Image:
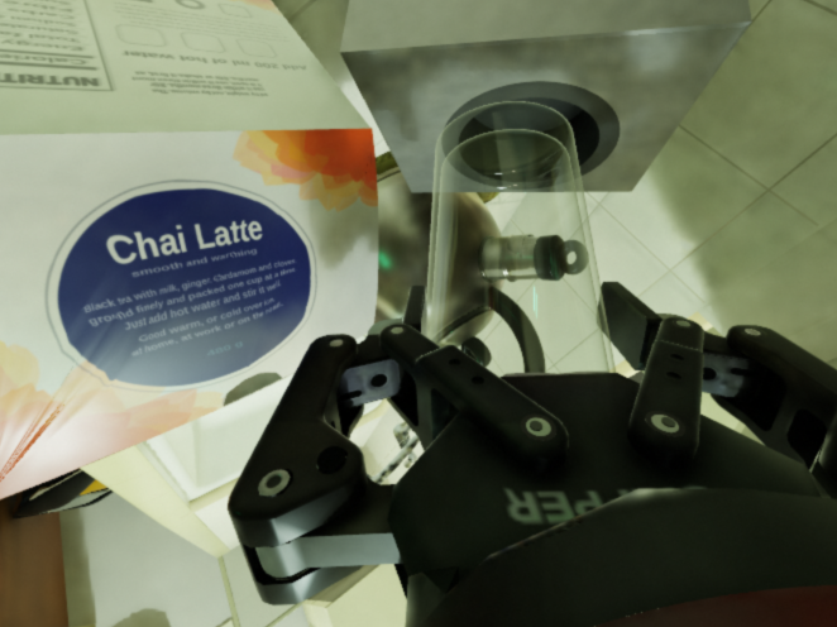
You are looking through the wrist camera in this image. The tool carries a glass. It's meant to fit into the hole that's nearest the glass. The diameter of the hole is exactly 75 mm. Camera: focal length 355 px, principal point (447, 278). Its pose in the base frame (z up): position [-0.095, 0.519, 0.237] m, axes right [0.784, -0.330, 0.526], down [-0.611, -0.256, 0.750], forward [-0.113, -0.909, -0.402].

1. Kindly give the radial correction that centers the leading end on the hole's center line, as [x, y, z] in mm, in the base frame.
[7.7, -17.0, 6.1]

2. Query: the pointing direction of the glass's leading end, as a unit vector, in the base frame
[0.56, 0.09, -0.82]

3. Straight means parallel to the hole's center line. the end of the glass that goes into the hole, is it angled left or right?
left

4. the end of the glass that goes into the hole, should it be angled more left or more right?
right

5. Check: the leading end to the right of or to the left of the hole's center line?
left

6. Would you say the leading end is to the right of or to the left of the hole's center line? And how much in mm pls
left, 12.7 mm

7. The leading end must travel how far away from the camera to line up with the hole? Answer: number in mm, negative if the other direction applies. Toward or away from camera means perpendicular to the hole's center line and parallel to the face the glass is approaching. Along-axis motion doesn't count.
15.0

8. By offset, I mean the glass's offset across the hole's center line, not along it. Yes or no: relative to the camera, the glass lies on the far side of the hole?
No

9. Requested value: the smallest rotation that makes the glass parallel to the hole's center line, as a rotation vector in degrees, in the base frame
[-4, -4, -3]
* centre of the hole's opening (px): (525, 147)
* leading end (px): (502, 142)
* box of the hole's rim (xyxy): [458, 97, 599, 182]
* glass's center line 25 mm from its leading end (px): (504, 187)
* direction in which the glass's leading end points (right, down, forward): [-0.02, -0.98, 0.19]
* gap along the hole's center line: 6.6 mm
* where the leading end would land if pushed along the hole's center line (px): (502, 131)
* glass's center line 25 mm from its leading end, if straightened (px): (500, 186)
